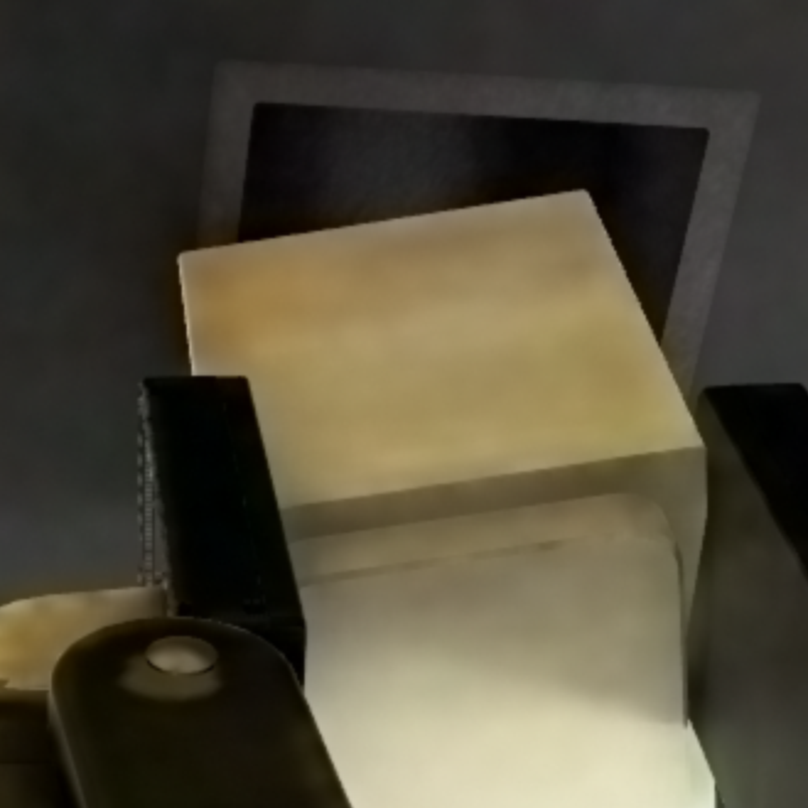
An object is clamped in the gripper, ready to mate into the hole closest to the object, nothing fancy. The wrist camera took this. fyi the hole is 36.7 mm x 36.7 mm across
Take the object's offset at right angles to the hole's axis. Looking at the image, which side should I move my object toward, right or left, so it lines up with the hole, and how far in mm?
Right, 5 mm
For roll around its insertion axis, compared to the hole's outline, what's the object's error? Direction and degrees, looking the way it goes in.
Counterclockwise 13°
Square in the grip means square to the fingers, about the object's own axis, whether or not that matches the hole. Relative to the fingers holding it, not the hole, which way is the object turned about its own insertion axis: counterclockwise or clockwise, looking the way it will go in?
Counterclockwise
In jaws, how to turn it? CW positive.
+10°
